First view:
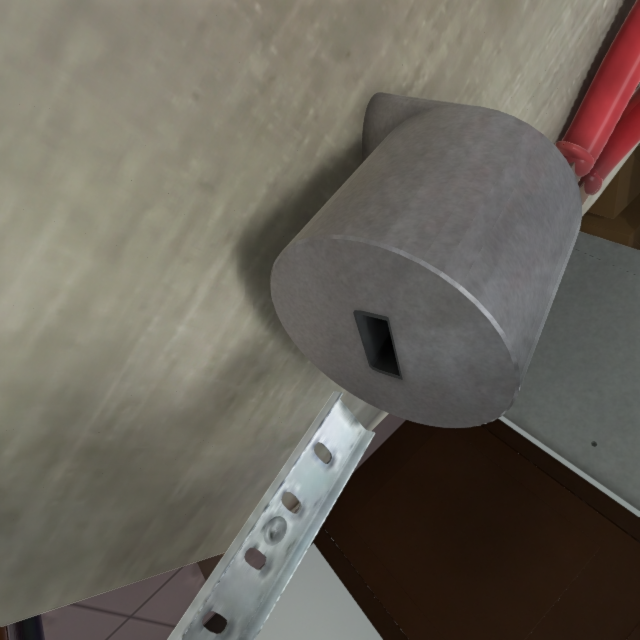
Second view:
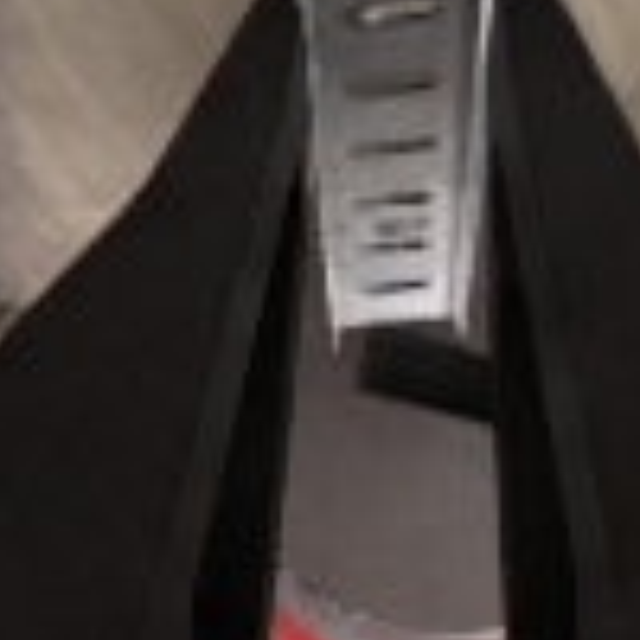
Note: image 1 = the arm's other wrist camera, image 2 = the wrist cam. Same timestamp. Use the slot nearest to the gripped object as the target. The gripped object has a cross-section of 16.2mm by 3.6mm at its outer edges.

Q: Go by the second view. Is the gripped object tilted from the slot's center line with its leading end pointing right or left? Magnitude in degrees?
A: 1° right
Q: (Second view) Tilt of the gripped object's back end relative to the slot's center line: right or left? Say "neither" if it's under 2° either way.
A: neither
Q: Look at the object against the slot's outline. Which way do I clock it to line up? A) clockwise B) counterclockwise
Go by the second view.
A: A
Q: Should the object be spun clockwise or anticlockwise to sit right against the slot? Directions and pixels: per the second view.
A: clockwise
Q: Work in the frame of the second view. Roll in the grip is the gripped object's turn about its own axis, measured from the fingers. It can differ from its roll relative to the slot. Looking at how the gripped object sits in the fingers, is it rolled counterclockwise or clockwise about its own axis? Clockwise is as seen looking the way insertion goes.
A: Counterclockwise
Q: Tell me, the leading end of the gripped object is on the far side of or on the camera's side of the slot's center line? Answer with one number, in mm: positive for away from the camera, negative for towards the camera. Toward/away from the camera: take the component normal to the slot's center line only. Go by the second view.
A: 1
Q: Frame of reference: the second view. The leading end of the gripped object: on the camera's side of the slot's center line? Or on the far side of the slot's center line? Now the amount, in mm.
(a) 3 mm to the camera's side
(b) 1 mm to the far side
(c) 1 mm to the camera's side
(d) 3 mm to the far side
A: b
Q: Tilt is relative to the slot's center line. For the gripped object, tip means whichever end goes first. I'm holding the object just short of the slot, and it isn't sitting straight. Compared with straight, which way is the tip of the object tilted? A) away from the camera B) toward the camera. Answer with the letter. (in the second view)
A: B
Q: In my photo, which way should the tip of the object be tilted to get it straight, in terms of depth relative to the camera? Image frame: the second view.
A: Away from the camera
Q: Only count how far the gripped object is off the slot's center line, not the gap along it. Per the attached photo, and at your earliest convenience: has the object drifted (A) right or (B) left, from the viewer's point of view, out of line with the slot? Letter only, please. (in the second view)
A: B
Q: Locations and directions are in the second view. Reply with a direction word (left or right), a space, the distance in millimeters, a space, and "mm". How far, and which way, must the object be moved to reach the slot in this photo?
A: right 7 mm
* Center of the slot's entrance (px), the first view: (378, 345)
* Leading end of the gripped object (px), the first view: (354, 412)
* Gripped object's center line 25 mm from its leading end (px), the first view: (297, 503)
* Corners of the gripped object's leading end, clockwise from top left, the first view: (332, 390), (342, 392), (375, 433), (365, 430)
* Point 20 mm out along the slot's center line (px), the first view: (339, 408)
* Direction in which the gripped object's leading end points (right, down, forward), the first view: [0.54, -0.70, 0.47]
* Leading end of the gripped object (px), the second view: (397, 331)
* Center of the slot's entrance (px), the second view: (449, 379)
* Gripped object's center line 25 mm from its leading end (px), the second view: (397, 258)
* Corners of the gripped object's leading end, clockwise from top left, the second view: (332, 324), (459, 311), (463, 338), (334, 351)
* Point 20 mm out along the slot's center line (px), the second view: (457, 337)
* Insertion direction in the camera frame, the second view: [0.04, 0.38, 0.92]
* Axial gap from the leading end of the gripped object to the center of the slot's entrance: 16 mm
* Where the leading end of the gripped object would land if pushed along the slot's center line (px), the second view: (394, 365)
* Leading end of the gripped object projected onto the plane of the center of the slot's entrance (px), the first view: (383, 364)
